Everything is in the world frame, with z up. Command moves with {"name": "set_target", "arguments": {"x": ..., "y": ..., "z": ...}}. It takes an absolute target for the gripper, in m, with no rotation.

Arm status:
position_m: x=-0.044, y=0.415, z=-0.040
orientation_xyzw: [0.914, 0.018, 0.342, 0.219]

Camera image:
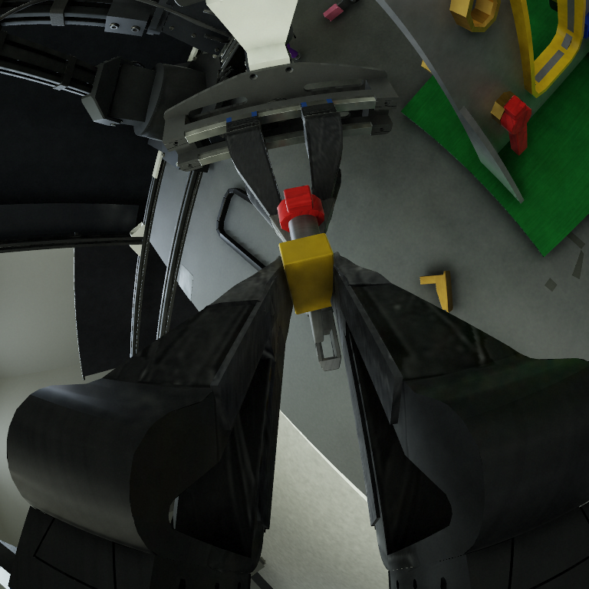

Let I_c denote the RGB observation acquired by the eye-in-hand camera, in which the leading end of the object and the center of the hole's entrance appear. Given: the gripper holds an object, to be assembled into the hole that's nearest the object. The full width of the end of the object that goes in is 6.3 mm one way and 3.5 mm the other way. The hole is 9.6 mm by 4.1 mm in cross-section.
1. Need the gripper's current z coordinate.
-0.040 m
